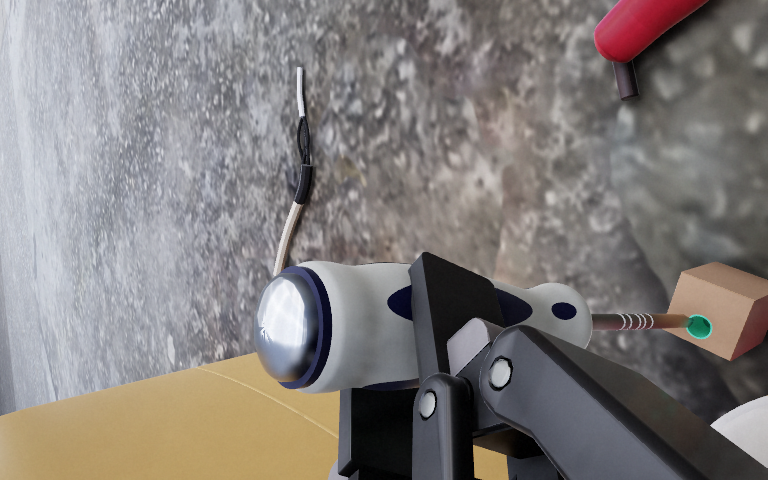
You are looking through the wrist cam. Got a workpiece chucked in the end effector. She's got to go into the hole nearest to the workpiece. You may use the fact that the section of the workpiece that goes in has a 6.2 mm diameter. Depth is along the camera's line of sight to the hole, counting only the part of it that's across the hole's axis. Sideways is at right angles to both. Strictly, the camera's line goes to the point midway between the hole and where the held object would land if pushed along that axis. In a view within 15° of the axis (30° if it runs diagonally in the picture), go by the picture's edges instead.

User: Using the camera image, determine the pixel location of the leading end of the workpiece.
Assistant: (692, 320)

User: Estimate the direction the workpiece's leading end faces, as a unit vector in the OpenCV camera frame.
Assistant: [0.78, 0.08, 0.62]

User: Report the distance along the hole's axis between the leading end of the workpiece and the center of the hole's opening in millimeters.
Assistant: 1 mm

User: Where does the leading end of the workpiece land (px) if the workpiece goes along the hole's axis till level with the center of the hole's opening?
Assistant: (693, 320)

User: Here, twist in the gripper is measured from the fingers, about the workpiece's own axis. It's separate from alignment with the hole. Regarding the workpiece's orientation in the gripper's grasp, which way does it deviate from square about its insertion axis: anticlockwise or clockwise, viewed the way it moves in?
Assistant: Anticlockwise

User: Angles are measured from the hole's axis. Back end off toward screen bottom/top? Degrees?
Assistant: Toward screen top, 9°

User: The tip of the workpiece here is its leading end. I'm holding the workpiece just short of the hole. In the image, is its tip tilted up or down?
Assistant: Down

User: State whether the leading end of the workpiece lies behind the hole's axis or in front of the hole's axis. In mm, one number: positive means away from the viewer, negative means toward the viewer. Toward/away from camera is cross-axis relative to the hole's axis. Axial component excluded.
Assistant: +1
